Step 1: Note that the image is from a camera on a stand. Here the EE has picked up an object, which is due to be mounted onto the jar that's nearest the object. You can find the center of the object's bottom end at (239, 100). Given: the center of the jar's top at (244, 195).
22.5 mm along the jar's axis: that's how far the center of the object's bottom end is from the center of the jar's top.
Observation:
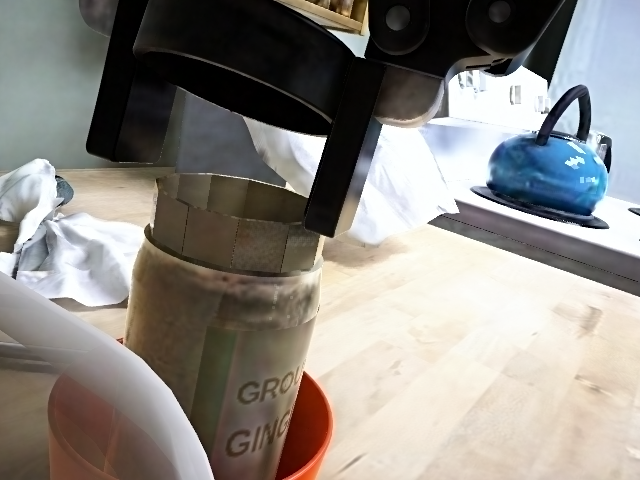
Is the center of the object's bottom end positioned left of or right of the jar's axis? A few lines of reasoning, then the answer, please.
Bottom at (239, 100), jar at (244, 195)
Gap along the axis ≈ 22.5 mm
Pushed straight on, it lands at (223, 195)
Its miss has a component of 20.9 px left
Scale that way ≈ 4.22 px/mm
Offset = 20.9 / 4.22 = 5.0 mm
=> Left
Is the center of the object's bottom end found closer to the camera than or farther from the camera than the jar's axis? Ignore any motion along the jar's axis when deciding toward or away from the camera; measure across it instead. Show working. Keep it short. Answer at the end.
Bottom at (239, 100), jar at (244, 195)
Gap along the axis ≈ 22.5 mm
Pushed straight on, it lands at (223, 195)
Its miss has a component of 3.7 px closer to the camera
Scale that way ≈ 0.99 px/mm
Offset = 3.7 / 0.99 = 3.7 mm
=> Closer
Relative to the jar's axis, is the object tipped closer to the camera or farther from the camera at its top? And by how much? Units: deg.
14 degrees farther
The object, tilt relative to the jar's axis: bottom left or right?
Left
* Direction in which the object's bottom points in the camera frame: [-0.32, 0.95, 0.03]
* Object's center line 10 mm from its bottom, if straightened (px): (247, 54)
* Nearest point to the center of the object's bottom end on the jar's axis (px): (261, 103)
